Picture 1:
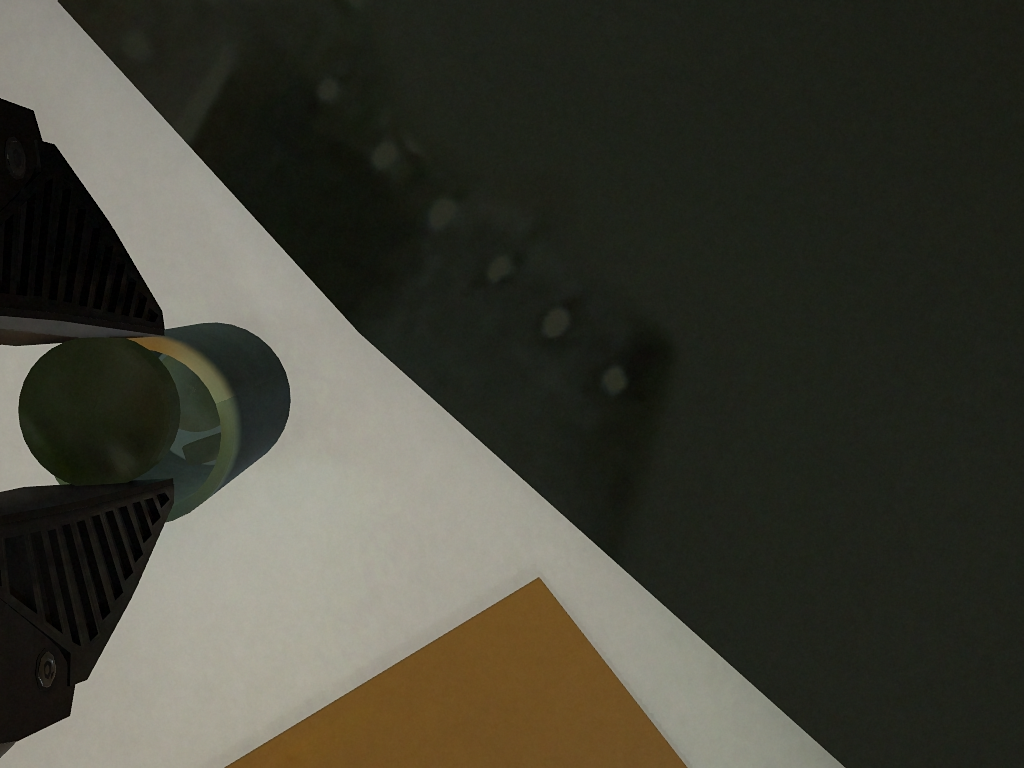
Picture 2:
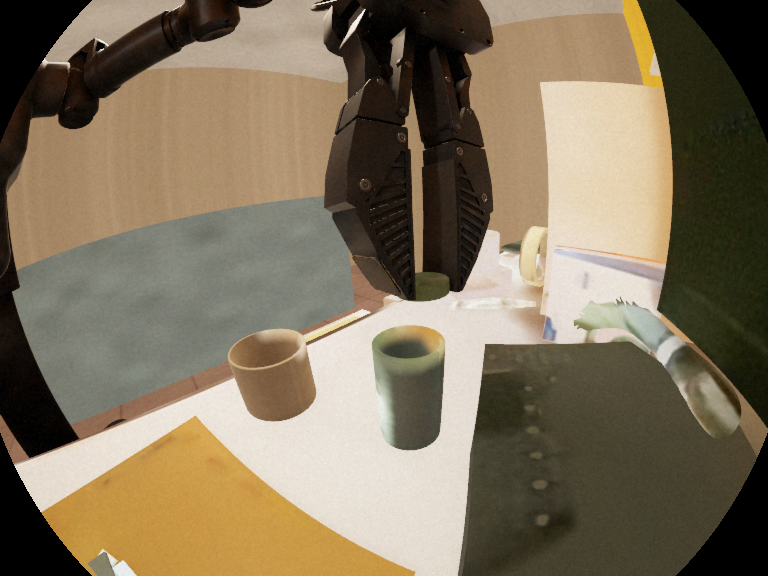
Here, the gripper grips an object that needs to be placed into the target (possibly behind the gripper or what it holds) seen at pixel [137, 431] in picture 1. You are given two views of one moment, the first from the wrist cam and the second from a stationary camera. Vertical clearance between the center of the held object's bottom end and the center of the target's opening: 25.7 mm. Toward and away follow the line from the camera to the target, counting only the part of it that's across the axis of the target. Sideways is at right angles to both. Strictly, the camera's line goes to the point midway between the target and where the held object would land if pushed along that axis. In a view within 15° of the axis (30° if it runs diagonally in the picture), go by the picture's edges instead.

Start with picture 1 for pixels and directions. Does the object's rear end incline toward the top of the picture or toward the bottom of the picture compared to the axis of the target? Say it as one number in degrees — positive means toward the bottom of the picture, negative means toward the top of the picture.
0
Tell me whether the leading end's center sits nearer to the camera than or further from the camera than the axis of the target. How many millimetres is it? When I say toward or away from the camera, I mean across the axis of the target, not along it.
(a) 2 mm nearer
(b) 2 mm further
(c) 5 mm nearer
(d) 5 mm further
c
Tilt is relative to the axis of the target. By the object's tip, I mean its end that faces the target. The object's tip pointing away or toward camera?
toward
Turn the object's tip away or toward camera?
away
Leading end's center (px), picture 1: (107, 408)
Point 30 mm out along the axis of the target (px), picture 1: (84, 455)
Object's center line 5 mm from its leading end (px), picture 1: (96, 412)
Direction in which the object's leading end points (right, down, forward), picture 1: [0.02, -0.11, 0.99]
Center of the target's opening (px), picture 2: (408, 341)
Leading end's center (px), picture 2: (422, 292)
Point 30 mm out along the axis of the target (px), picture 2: (406, 285)
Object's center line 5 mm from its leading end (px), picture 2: (422, 282)
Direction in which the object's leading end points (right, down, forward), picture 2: [0.10, 0.95, 0.29]
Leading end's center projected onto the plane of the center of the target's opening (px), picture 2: (423, 339)
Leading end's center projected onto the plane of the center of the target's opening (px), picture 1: (150, 393)
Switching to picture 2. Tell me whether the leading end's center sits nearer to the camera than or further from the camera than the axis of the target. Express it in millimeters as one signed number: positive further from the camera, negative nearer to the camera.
+2
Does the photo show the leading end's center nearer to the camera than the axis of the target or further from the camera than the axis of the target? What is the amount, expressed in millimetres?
2 mm further
